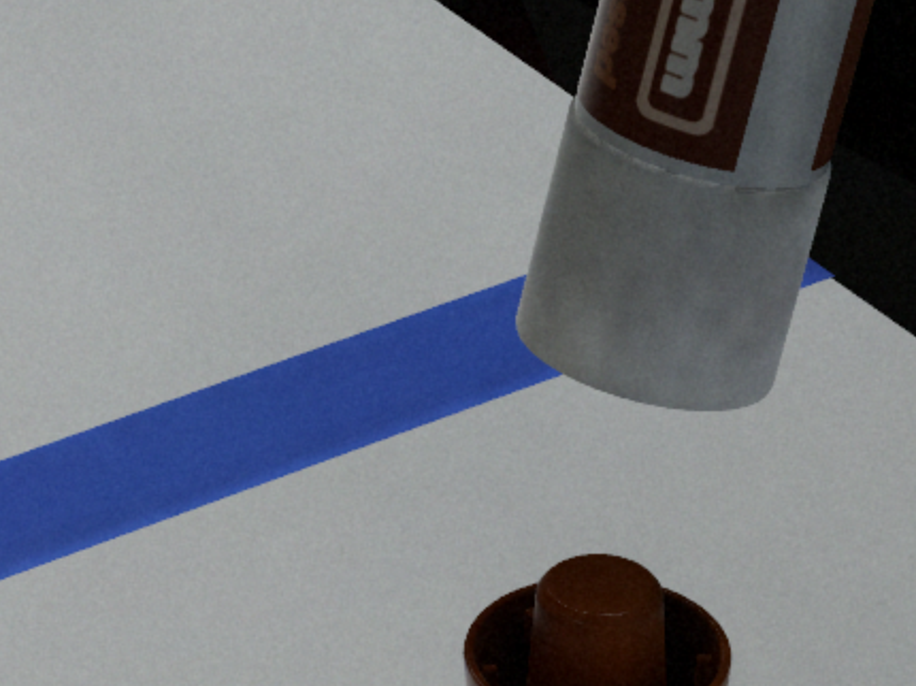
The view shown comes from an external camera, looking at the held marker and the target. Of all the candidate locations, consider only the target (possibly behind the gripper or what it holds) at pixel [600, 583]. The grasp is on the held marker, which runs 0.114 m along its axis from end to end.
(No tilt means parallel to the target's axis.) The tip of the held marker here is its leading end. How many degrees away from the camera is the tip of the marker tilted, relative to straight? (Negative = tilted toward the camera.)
-10°
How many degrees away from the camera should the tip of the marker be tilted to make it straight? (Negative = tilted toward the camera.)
10°
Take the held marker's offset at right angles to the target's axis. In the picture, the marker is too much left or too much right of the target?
Too much right
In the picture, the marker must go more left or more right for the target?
More left
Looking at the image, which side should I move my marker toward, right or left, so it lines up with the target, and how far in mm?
Left, 2 mm
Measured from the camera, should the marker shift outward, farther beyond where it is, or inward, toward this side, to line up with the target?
Outward
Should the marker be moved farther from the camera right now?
Yes
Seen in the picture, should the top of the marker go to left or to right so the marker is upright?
left
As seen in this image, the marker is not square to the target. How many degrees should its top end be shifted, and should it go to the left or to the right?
12 degrees, to the left
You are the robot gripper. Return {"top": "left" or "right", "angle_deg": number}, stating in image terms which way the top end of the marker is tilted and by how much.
{"top": "right", "angle_deg": 12}
